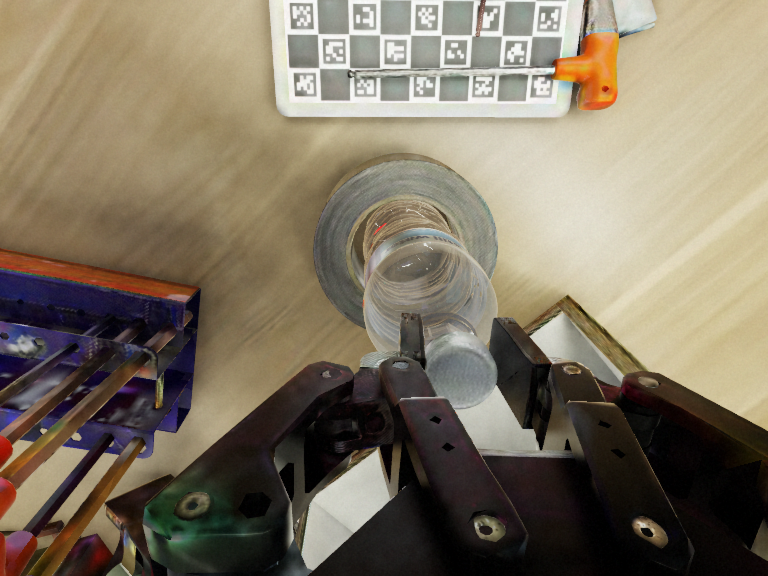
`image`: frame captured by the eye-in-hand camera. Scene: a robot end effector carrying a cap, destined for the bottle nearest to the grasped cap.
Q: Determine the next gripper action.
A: Shift the cap 3.2 mm left. Then push it straight on.
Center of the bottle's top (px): (444, 356)
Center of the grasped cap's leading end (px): (455, 363)
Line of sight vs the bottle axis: 30.3 degrees
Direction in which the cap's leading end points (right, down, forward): [-0.03, -0.38, 0.93]
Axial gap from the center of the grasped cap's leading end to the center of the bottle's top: 10.2 mm
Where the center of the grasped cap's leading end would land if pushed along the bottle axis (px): (451, 350)
